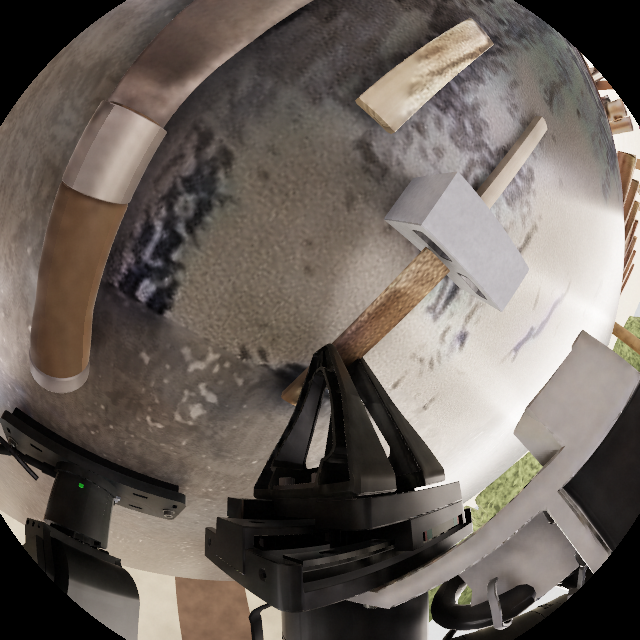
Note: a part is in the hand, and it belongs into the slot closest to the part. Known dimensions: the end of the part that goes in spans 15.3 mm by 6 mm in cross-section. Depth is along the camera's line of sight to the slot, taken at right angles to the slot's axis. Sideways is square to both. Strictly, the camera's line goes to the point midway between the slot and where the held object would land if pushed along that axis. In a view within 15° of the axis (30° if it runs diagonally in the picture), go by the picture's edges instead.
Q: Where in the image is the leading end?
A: [438, 258]
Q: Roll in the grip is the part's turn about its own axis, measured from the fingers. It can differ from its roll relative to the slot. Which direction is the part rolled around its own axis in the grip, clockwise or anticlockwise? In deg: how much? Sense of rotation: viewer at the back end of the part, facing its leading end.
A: 13.0° anticlockwise
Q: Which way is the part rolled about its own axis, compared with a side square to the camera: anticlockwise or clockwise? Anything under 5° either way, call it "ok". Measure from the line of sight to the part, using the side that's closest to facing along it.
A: clockwise
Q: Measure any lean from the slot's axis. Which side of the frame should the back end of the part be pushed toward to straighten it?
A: Right
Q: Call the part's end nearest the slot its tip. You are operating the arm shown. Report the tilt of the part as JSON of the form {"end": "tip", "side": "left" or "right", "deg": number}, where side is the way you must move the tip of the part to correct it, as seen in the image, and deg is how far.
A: {"end": "tip", "side": "left", "deg": 7.7}
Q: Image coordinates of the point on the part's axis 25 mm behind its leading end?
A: [400, 298]
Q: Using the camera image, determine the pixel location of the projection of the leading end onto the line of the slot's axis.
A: [430, 250]
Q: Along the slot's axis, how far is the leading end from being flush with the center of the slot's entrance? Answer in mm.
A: 2.3 mm
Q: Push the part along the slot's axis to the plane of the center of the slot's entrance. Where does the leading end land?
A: [441, 254]
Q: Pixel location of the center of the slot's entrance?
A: [433, 245]
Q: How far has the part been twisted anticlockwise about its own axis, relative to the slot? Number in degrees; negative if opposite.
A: 2.7
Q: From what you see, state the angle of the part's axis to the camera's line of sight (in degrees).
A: 88.6
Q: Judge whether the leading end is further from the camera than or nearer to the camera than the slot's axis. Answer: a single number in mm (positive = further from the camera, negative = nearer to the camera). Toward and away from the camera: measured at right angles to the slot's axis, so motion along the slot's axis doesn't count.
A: 4.6
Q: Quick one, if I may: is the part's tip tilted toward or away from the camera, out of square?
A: Toward
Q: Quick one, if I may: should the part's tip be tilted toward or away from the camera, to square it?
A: Away
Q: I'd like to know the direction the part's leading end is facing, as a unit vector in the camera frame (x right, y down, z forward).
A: [0.60, -0.67, -0.45]
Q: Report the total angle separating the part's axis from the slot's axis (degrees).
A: 12.1
